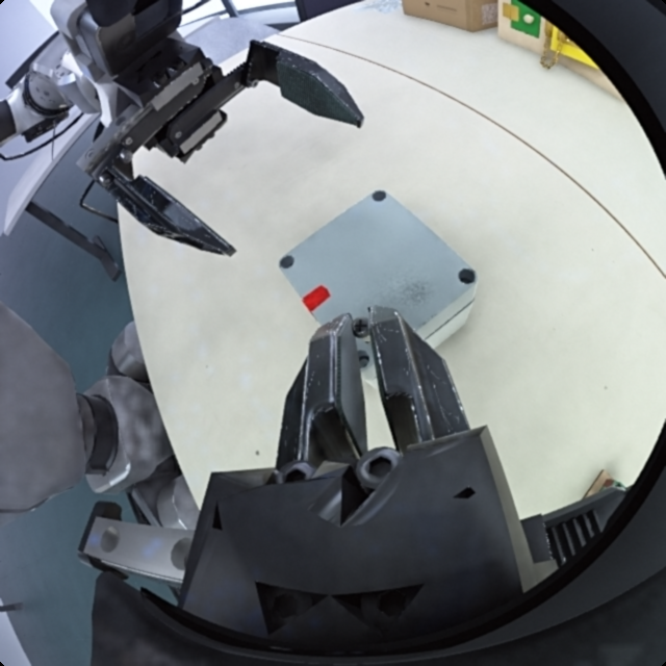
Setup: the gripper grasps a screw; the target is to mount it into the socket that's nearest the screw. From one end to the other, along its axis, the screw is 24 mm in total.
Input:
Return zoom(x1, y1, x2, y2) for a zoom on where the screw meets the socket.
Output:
zoom(320, 280, 430, 390)
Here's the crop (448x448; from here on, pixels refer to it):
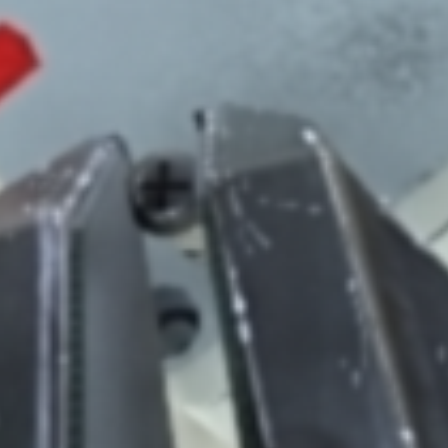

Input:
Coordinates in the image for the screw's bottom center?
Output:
(207, 246)

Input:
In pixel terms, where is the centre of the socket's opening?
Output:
(163, 321)

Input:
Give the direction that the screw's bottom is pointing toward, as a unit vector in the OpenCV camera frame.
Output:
[0.25, 0.22, 0.94]

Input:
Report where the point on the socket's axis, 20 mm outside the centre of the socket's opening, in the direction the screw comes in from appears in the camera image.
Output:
(123, 273)

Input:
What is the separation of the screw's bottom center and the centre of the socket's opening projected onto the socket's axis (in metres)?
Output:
0.0163 m

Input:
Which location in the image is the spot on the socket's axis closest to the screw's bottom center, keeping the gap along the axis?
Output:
(131, 283)

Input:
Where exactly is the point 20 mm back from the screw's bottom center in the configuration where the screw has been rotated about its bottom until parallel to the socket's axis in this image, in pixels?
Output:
(169, 177)

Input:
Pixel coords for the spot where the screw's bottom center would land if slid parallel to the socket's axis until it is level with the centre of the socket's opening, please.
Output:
(230, 288)

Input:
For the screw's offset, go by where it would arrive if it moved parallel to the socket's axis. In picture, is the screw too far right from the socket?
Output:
Yes

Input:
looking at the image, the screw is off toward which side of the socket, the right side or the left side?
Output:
the right side

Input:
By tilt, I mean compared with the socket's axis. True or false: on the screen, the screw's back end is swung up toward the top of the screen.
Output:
False

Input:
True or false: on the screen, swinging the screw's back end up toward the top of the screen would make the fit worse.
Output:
False

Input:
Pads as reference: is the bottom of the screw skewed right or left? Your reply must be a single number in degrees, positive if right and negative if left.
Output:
1

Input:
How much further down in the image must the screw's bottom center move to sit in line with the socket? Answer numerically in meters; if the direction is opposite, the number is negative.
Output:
0.0032

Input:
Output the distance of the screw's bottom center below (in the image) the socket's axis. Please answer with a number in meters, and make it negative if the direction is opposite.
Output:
-0.0032

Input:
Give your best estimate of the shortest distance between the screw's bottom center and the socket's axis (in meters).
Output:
0.0081 m
